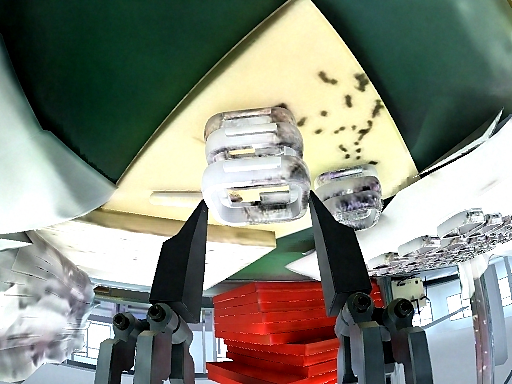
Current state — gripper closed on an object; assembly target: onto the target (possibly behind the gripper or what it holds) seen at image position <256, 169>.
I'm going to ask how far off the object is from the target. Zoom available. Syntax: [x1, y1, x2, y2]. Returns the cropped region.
[180, 30, 380, 230]
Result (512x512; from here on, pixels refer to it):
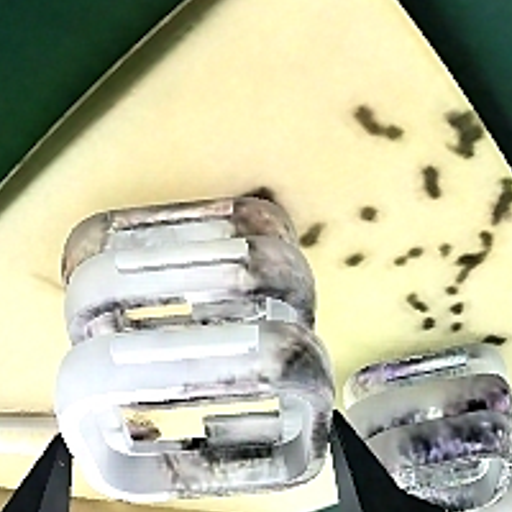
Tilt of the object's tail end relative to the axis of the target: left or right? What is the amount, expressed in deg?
1° left
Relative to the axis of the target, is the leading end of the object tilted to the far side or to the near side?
Far side
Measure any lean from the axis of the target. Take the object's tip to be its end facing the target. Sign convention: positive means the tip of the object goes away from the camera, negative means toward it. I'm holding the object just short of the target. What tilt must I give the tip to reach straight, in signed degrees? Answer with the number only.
-3
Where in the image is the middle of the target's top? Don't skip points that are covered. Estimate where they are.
(195, 356)
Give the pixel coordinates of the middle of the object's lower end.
(198, 397)
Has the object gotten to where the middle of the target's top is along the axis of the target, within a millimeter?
No
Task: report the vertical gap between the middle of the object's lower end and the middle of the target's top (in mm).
10
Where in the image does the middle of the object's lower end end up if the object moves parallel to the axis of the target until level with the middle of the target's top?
(195, 354)
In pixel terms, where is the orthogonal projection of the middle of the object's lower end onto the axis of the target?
(197, 400)
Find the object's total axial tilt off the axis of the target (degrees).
3
